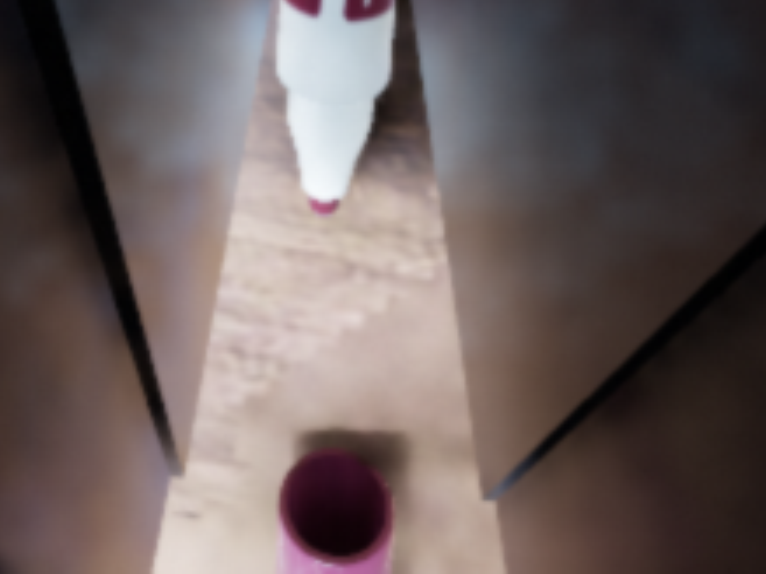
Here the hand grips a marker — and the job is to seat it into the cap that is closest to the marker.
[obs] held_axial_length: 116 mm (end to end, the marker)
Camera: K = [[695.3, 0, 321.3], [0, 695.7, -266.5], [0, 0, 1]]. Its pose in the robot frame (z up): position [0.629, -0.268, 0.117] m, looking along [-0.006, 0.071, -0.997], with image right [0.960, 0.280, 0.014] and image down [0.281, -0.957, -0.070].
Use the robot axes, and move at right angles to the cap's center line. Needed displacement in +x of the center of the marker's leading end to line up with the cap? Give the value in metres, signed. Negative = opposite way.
0.004
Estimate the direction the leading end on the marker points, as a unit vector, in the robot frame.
[0.22, -0.95, -0.20]
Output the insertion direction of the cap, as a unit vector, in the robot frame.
[0.22, -0.97, 0.01]
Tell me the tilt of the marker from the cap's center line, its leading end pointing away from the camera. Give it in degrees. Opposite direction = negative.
12
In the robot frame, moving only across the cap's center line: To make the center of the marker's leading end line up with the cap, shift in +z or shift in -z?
+z
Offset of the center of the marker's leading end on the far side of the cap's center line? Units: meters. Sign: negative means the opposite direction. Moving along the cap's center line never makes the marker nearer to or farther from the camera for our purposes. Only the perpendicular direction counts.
0.006
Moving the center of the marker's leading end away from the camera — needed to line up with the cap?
No
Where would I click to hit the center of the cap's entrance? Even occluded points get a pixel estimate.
(336, 502)
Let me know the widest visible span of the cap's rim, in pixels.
105 px
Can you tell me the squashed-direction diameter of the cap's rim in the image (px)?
96 px
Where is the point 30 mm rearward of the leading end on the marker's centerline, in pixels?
(335, 33)
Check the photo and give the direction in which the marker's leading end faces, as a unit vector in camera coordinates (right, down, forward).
[-0.06, 0.99, 0.13]
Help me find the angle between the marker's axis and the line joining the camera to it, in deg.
48°
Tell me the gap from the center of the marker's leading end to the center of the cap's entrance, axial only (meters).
0.036 m
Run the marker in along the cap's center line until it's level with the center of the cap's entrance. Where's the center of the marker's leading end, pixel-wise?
(309, 456)
